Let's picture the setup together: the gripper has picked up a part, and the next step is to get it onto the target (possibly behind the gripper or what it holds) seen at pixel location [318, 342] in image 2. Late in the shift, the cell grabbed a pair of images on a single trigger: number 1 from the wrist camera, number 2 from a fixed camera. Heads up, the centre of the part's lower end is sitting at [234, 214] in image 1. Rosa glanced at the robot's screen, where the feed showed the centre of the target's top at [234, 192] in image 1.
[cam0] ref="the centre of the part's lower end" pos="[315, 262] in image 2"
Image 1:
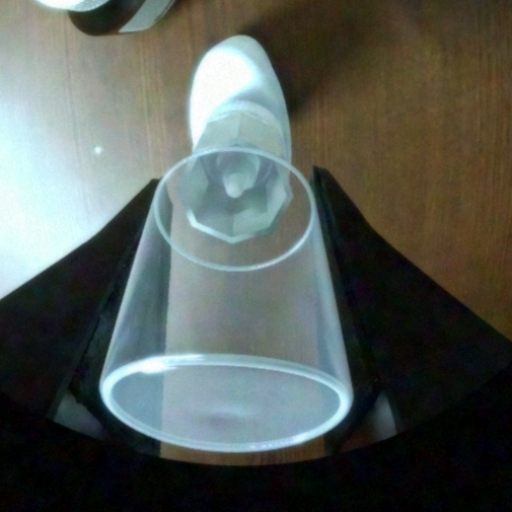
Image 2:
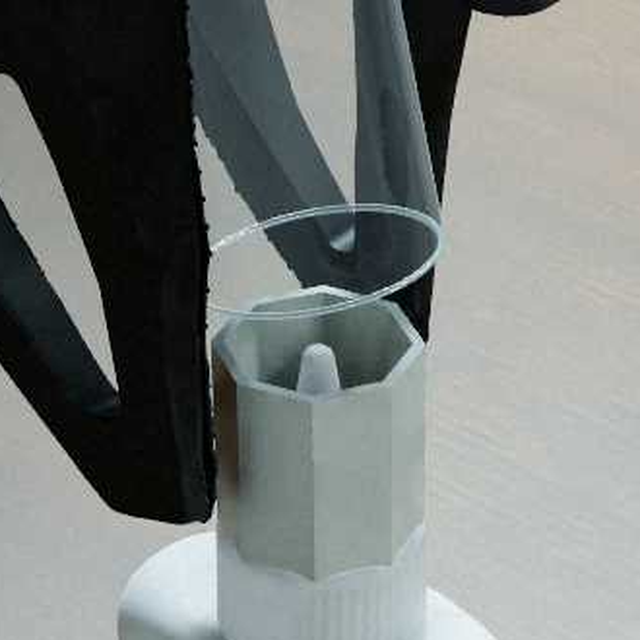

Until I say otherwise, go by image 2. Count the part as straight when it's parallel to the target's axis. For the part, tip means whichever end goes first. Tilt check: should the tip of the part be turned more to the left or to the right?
left
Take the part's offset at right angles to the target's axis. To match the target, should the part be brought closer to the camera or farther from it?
Farther
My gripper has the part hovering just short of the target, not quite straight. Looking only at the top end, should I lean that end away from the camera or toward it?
Toward the camera.
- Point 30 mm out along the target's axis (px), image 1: [224, 267]
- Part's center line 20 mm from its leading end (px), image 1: [230, 292]
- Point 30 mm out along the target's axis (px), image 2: [315, 122]
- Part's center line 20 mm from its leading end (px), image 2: [284, 104]
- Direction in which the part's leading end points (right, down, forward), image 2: [0.18, 0.88, 0.44]
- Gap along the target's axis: 0.0116 m
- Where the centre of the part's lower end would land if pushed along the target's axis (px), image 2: [316, 345]
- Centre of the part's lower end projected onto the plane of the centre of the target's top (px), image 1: [236, 191]
